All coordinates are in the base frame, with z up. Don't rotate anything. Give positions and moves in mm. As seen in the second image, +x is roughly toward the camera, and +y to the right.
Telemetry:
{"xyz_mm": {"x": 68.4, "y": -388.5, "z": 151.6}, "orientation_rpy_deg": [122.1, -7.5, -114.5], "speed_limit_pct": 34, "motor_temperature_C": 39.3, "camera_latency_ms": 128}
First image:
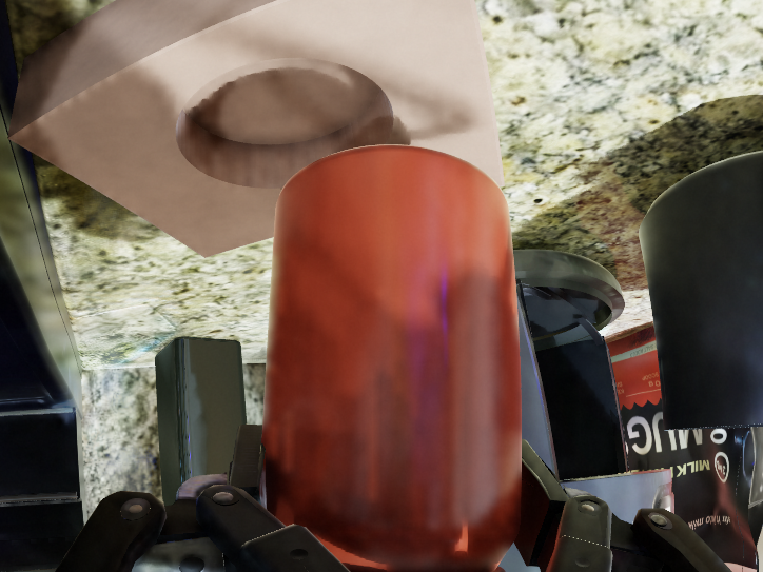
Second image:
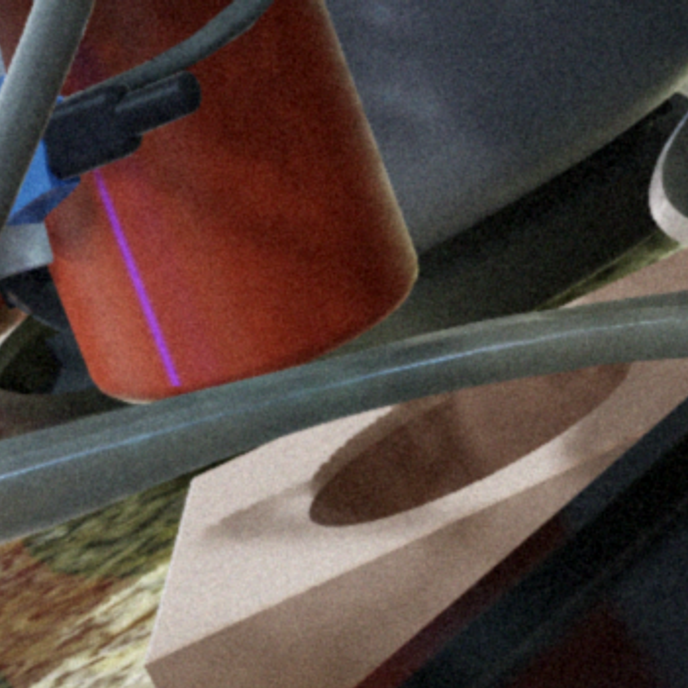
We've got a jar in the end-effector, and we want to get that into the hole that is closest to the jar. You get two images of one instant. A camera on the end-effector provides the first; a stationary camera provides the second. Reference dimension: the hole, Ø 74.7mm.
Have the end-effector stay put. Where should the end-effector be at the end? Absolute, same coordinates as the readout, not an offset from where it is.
{"x": 68.4, "y": -388.5, "z": 151.6}
